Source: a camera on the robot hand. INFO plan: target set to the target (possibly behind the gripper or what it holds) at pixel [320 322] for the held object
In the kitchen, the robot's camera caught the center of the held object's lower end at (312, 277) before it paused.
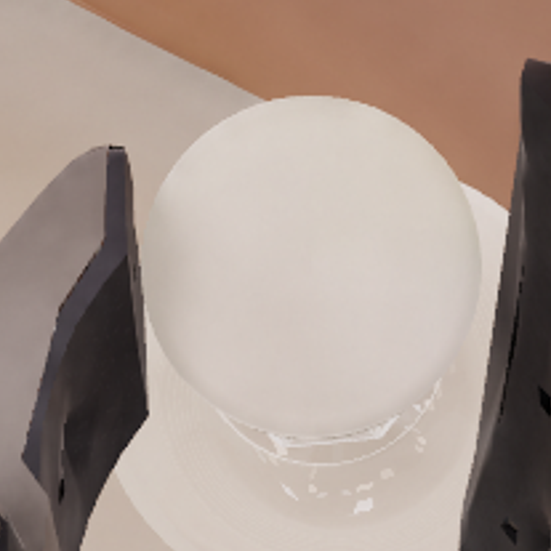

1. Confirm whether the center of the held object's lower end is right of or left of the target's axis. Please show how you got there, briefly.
Lower end at (312, 277), target at (320, 322)
Gap along the axis ≈ 1.6 mm
Pushed straight on, it lands at (313, 279)
Its miss has a component of 7.8 px left
Scale that way ≈ 9.62 px/mm
Offset = 7.8 / 9.62 = 0.8 mm
Final answer: Left

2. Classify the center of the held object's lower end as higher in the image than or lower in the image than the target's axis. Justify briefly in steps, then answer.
Lower end at (312, 277), target at (320, 322)
Gap along the axis ≈ 1.6 mm
Pushed straight on, it lands at (313, 279)
Its miss has a component of 43.1 px up in the image
Scale that way ≈ 9.72 px/mm
Offset = 43.1 / 9.72 = 4.4 mm
Final answer: Higher

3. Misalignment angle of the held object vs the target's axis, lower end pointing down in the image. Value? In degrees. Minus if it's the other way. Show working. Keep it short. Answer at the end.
Lower end at (312, 277)
20 mm back along its center line: (309, 257)
If it were straight, that would be at (310, 253)
The difference has a component of 4.0 px down in the image
At about 11.25 px/mm, that's 4.0 / 11.25 = 0.4 mm
Its tail end leans asin(0.4 / 20) = 1° that way, so its lower end points up in the image
Final answer: -1

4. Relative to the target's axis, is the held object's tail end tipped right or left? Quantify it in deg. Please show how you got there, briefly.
Lower end at (312, 277)
20 mm back along its center line: (309, 257)
If it were straight, that would be at (310, 253)
The difference has a component of 1.0 px left
At about 11.22 px/mm, that's 1.0 / 11.22 = 0.1 mm
Its tail end leans asin(0.1 / 20) = 0° that way
Final answer: 0°
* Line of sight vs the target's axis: 4°
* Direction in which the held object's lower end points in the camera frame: [0.01, 0.24, 0.97]
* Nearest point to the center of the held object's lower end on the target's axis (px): (320, 321)
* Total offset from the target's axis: 4.5 mm
